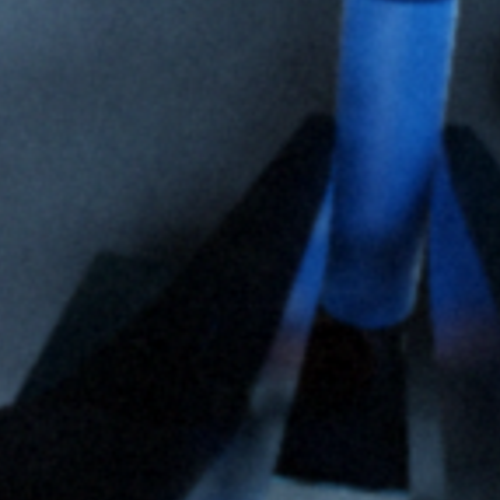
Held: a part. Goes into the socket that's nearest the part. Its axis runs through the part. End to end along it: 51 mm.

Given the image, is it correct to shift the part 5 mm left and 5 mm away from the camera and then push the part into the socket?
Not yet. Swing the part's rear end 4 degrees right, pivoting on its leading end. Then make that move, and push it straight in.

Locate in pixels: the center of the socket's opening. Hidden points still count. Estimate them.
[322, 357]

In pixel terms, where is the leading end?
[365, 302]

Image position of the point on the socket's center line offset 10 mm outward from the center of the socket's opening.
[331, 313]

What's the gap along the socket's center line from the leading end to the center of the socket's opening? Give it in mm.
17 mm

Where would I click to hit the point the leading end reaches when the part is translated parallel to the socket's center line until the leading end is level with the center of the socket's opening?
[347, 380]

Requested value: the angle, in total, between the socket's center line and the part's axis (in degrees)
4 degrees
